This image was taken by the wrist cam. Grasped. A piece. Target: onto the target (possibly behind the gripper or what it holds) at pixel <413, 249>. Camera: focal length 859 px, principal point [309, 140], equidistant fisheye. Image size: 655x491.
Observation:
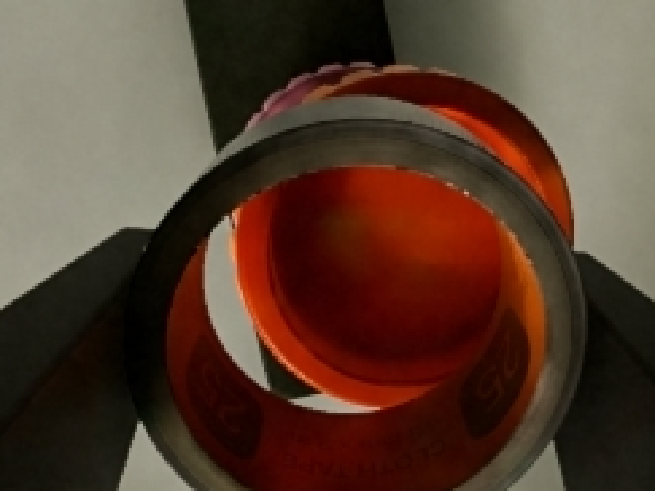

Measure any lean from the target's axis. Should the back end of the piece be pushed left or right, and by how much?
Right, 7°

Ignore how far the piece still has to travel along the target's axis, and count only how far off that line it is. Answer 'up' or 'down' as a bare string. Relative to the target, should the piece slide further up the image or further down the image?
up

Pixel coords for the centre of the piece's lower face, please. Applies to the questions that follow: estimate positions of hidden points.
[353, 278]

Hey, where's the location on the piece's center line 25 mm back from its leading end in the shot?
[360, 353]

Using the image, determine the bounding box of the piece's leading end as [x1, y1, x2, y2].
[170, 96, 534, 440]

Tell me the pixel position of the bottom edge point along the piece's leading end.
[350, 443]

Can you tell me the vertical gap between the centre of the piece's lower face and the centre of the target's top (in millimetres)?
11.7 mm
